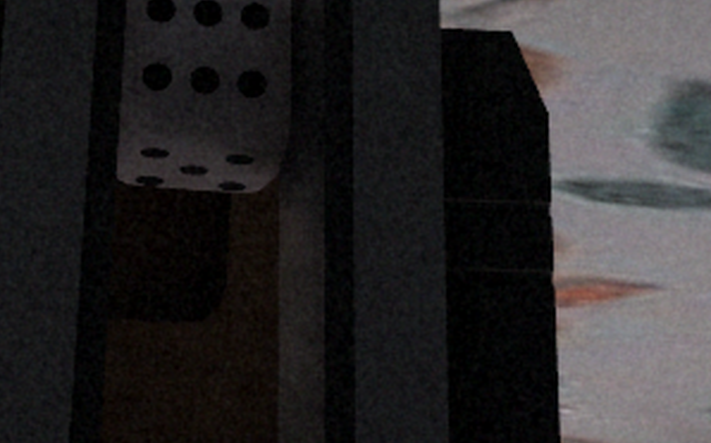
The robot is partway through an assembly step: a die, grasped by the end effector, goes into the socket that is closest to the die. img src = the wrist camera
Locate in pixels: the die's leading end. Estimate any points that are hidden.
(191, 114)

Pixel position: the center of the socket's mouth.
(143, 237)

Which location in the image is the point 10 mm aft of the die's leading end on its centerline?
(203, 59)

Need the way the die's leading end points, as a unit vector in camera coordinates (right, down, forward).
[-0.13, 0.33, 0.93]

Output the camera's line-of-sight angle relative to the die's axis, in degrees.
21°

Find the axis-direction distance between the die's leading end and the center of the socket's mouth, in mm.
36.9 mm

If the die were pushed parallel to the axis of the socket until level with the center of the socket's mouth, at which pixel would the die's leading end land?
(231, 273)

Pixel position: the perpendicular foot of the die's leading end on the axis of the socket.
(82, 71)

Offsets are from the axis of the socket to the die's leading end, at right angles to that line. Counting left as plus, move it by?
6.1 mm

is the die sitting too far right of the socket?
yes

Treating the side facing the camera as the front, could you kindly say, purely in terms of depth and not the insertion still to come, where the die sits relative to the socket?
In front of it

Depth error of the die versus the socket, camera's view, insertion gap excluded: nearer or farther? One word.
nearer

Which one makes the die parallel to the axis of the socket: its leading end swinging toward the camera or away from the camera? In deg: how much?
toward, 3°

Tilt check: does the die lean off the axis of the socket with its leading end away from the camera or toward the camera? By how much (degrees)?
away, 3°

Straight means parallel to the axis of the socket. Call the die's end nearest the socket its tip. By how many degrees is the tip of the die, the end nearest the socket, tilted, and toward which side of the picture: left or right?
9° to the left
